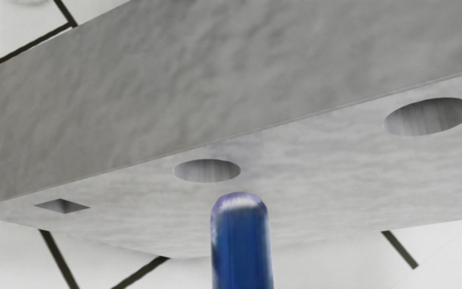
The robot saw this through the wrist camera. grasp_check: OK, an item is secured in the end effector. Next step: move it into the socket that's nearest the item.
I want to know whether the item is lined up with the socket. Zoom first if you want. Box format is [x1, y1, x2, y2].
[130, 59, 360, 289]
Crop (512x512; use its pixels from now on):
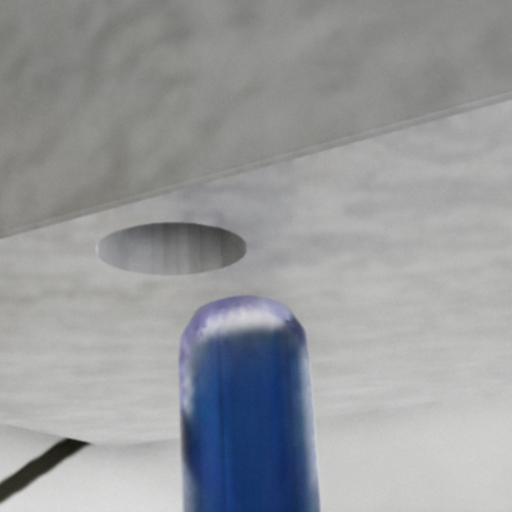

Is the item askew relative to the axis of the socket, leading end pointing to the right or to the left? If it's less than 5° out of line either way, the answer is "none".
none

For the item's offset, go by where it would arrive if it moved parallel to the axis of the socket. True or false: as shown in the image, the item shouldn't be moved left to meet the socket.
False

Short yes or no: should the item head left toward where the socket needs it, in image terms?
Yes

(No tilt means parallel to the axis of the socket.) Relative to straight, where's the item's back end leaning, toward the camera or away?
It's leaning toward the camera.

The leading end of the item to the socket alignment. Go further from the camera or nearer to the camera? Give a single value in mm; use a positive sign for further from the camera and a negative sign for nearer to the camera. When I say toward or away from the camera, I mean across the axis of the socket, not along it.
-8.7

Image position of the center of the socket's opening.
(171, 250)

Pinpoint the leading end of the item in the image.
(241, 304)

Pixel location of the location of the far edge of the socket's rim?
(174, 275)

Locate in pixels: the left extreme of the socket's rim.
(95, 252)

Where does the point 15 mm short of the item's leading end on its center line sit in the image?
(248, 436)

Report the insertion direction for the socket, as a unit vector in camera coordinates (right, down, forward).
[-0.03, -0.92, 0.40]

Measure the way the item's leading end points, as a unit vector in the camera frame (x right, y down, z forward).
[-0.04, -0.89, 0.46]

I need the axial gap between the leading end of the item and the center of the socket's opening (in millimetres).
3.5 mm

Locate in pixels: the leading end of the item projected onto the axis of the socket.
(172, 281)

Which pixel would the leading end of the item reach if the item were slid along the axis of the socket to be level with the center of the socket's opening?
(240, 275)
